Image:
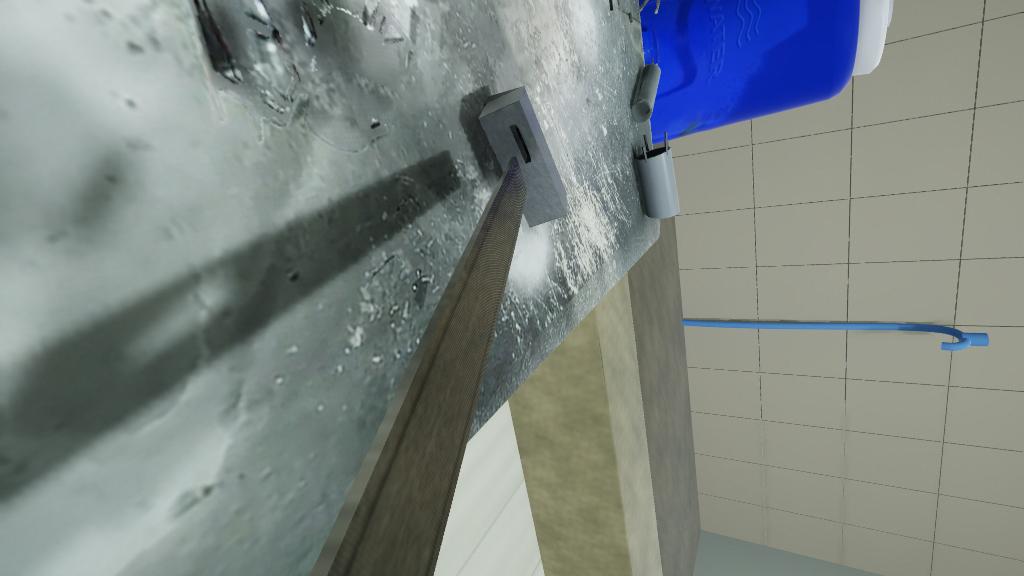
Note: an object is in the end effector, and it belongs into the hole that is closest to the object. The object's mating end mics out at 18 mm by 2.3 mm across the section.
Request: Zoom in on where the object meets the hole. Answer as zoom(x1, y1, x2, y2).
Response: zoom(450, 70, 620, 240)
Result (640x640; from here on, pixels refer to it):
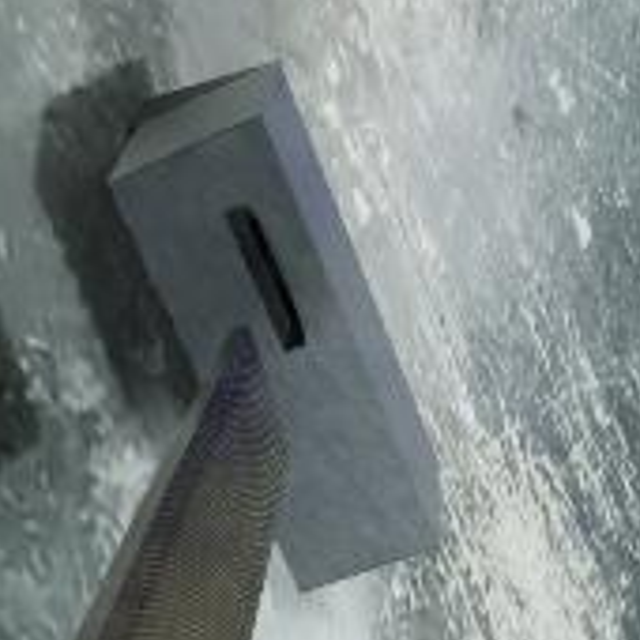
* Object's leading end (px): (263, 397)
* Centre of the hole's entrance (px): (267, 278)
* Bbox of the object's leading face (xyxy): [231, 324, 291, 468]
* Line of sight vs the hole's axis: 19 degrees
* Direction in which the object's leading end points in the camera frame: [0.13, -0.55, 0.82]
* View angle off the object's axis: 20 degrees
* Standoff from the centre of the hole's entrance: 25.7 mm
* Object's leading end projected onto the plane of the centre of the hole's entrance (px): (280, 319)
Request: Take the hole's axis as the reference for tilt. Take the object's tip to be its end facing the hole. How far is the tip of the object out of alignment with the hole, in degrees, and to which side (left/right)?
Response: 2 degrees, right
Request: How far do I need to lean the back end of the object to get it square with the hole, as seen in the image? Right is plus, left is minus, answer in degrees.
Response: 2°
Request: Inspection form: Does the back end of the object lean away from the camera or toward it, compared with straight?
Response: The back end leans 2° toward the camera.
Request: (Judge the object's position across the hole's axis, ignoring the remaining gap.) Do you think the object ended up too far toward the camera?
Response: No
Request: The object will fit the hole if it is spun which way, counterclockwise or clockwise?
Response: counterclockwise
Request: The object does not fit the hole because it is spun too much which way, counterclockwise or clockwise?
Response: clockwise
